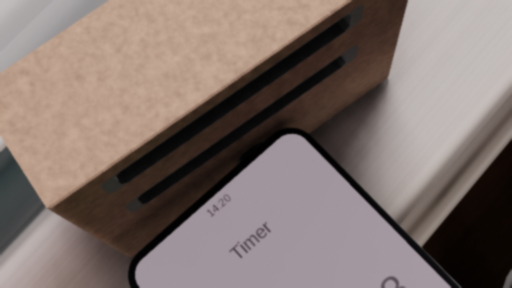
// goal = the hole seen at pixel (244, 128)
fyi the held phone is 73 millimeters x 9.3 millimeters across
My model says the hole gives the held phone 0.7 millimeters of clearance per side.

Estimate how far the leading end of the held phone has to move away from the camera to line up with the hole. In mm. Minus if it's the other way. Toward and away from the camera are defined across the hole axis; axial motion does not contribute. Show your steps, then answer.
Leading end at (207, 194), hole at (244, 128)
Gap along the axis ≈ 4.8 mm
Pushed straight in, it lands at (198, 182)
Its miss has a component of 16.6 px away from the camera
Scale that way ≈ 0.87 px/mm
Offset = 16.6 / 0.87 = 19.1 mm
Answer: -19.1

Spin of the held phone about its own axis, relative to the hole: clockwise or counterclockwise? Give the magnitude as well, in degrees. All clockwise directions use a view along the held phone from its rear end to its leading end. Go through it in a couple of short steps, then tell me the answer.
Across its leading end, its midline runs from (127, 264) to (283, 127)
Matched to the hole, that would run from (128, 264) to (283, 126)
So it's rolled about 2° clockwise
Answer: 2° clockwise

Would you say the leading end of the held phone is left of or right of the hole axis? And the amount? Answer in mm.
21.0 mm left

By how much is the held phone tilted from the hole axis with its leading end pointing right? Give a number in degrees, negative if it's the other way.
-7

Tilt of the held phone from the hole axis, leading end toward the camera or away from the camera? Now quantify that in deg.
1° away

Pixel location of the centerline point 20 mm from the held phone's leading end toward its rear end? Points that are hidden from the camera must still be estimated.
(249, 240)

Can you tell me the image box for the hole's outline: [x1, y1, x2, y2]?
[136, 51, 347, 205]

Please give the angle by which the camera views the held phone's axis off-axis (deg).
75

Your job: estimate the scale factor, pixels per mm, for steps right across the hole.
3.4
